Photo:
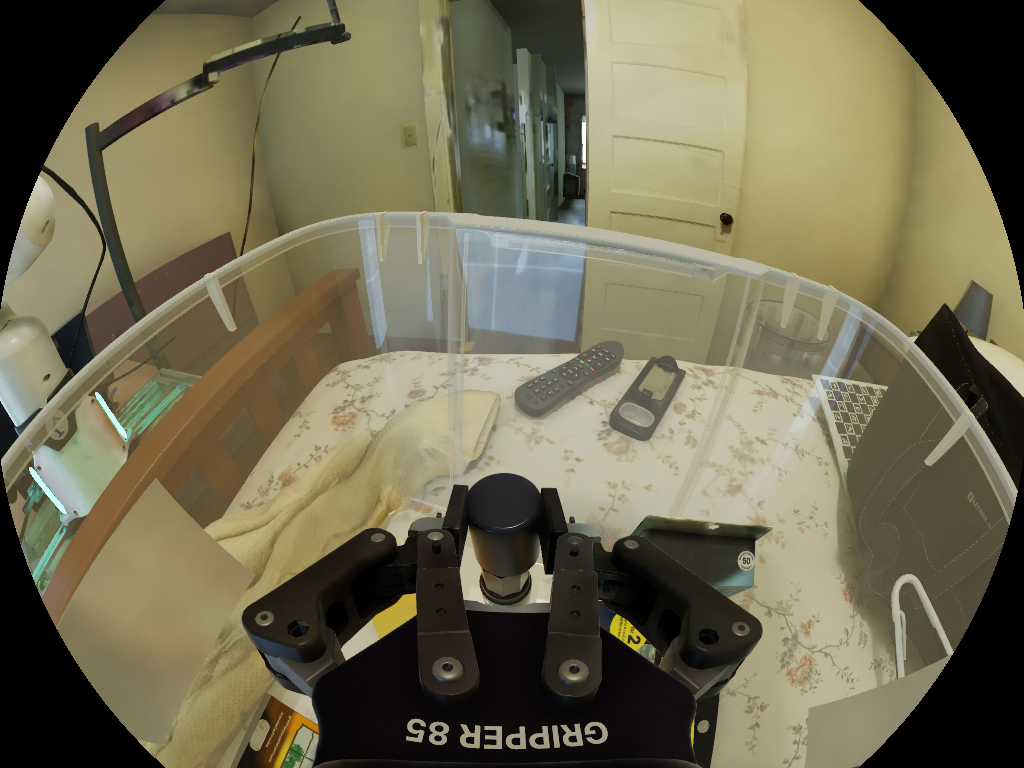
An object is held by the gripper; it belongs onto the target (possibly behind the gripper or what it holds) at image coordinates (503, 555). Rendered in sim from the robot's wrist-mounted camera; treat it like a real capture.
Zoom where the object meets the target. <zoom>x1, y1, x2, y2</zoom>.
<zoom>450, 460, 590, 600</zoom>
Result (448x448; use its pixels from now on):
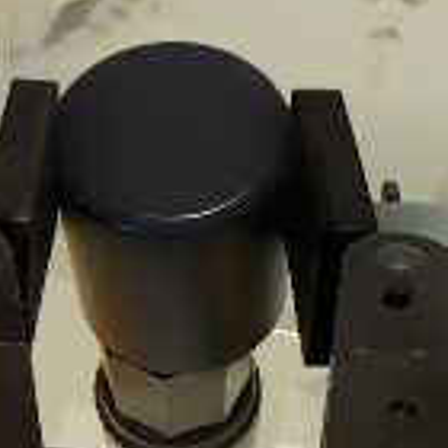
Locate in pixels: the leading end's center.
(182, 282)
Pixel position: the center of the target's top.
(170, 305)
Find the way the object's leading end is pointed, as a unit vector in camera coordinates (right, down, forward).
[0.03, 0.82, 0.56]
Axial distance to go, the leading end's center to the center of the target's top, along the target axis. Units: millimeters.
12.7 mm
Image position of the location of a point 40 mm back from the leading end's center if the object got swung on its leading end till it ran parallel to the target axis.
(174, 158)
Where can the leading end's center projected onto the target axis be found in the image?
(167, 274)
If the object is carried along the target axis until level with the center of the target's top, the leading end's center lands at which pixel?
(184, 312)
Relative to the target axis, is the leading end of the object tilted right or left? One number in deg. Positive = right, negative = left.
0
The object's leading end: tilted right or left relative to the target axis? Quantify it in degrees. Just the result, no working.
0°
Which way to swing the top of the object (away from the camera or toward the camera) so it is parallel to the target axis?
Toward
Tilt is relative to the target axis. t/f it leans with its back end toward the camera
false
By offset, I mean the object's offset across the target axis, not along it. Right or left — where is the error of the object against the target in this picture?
Right
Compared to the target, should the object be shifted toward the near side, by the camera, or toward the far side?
Toward the far side, 1.7 mm.
